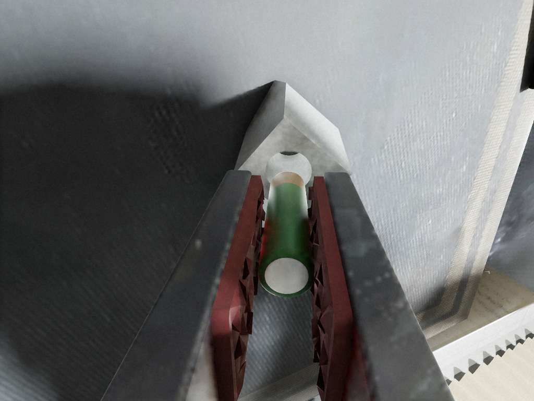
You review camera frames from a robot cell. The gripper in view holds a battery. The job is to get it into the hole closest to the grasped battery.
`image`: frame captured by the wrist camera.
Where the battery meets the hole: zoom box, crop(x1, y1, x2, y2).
crop(210, 130, 390, 310)
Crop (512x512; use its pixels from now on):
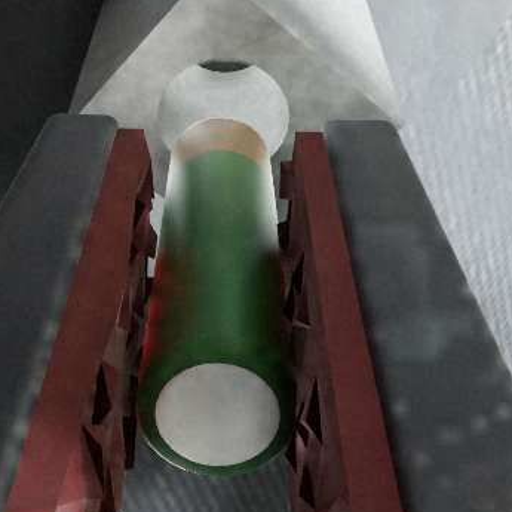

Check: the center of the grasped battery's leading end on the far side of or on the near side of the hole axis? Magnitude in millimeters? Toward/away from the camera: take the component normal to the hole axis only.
Far side, 2.2 mm

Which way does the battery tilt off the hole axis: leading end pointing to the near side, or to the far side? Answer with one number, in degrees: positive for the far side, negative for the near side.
10

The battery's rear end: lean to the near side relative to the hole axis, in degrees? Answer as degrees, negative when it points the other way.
10

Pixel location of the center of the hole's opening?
(222, 119)

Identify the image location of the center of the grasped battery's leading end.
(220, 158)

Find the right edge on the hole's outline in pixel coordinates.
(289, 120)

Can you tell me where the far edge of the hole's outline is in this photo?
(221, 175)

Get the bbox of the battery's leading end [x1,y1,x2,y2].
[173, 113, 267, 201]

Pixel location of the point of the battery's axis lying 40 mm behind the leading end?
(217, 375)

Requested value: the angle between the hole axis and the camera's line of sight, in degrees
28°

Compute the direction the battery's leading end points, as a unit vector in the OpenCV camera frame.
[0.06, -0.40, 0.91]

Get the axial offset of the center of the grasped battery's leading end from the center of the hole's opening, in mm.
4.7 mm

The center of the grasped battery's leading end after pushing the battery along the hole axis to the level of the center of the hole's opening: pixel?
(220, 136)

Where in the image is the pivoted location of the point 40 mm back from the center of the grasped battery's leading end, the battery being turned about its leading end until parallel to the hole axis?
(212, 452)
